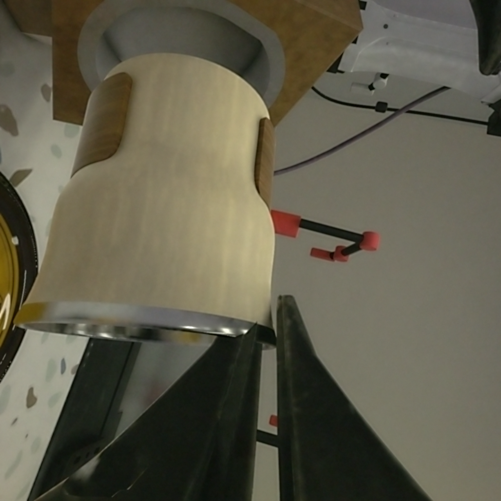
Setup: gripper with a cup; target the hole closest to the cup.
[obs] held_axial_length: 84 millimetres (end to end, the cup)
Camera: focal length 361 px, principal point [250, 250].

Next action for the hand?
Swing the cup's rear end 8.3° right, pivoting on its leading end. Move the cup 5 mm to the far side. Then guide it straight in.
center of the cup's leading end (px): [188, 118]
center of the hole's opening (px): [186, 79]
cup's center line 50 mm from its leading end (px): [169, 239]
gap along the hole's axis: 23 mm
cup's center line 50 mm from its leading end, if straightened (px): [191, 240]
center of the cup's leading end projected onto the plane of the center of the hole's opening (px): [187, 70]
